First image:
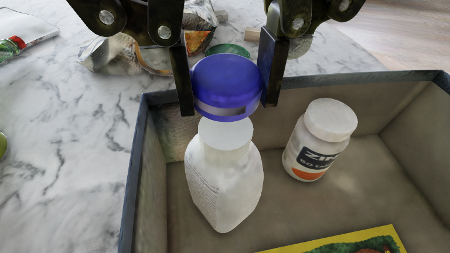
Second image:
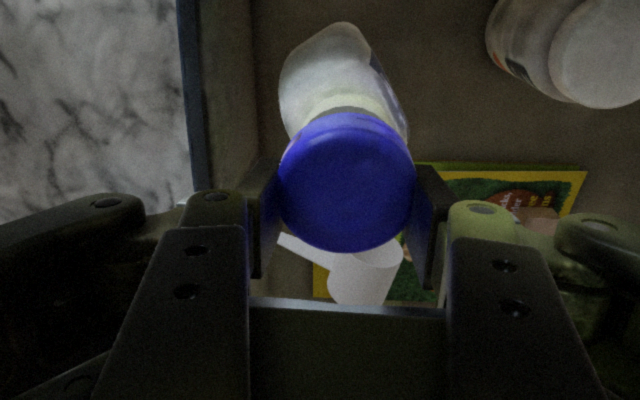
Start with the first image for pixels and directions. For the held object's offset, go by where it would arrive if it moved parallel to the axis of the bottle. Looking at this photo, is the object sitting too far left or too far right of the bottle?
It's sitting too far left.
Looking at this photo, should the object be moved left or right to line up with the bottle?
It should be moved right.
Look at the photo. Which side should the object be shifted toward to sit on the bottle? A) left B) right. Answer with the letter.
B
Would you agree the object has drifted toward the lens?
No
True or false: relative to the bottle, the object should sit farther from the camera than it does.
False
